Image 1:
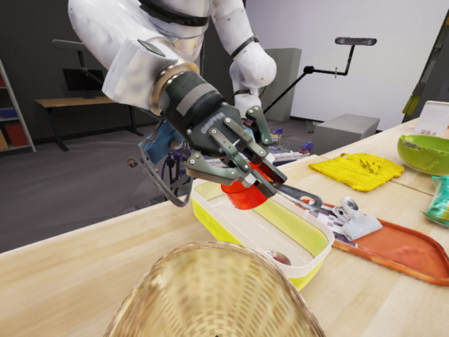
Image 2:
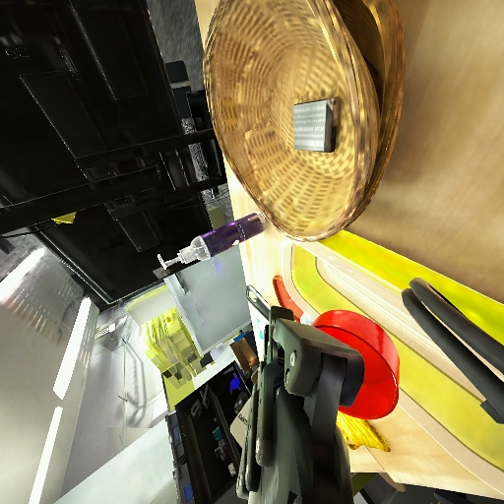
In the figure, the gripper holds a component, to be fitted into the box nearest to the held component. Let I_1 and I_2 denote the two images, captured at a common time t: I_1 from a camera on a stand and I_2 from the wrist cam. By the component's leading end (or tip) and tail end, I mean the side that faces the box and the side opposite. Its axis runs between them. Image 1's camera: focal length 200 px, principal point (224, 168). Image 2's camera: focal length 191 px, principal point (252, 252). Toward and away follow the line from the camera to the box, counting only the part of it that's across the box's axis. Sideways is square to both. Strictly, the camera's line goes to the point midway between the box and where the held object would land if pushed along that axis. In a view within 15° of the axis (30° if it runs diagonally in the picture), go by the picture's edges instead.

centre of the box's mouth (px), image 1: (250, 204)
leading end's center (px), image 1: (252, 193)
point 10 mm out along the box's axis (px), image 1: (251, 198)
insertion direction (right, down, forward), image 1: [-0.04, 0.90, 0.43]
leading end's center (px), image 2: (350, 346)
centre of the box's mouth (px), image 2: (364, 333)
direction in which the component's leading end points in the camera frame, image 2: [0.63, -0.18, 0.76]
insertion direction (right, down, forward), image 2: [0.83, -0.43, 0.35]
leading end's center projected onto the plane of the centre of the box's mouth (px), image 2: (363, 333)
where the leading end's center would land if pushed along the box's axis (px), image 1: (250, 204)

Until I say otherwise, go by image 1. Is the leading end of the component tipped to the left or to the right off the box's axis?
right

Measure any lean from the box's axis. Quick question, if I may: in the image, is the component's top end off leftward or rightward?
It is off 29° leftward.

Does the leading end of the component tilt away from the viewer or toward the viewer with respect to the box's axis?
away

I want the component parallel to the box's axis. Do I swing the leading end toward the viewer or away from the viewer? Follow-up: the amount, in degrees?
toward, 10°

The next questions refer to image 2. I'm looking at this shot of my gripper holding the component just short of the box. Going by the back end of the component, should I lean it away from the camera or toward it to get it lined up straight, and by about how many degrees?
Away from the camera, 28°

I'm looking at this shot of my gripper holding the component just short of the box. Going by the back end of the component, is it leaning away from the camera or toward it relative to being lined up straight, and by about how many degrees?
Toward the camera, 28°
